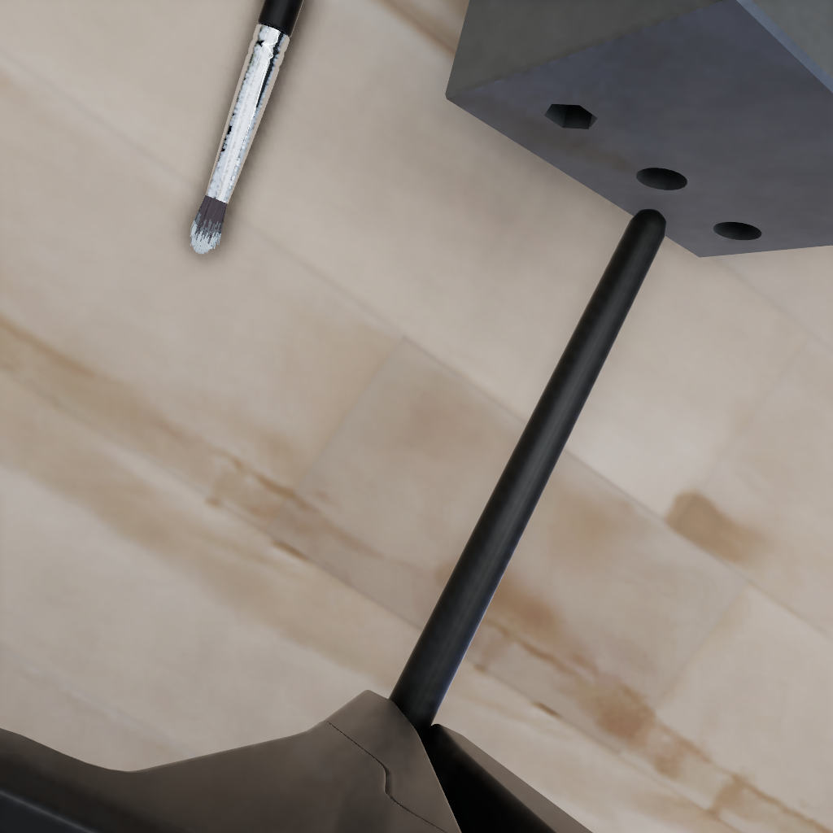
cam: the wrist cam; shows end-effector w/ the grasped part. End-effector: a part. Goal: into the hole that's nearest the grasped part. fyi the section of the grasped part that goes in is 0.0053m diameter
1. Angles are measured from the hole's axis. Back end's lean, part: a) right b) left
b
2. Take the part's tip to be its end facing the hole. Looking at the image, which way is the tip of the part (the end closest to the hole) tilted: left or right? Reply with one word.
right
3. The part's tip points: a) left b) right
b
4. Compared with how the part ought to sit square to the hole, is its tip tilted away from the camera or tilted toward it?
Away from the camera
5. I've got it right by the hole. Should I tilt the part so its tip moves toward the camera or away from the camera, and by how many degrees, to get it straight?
Tip toward the camera, 2.7°
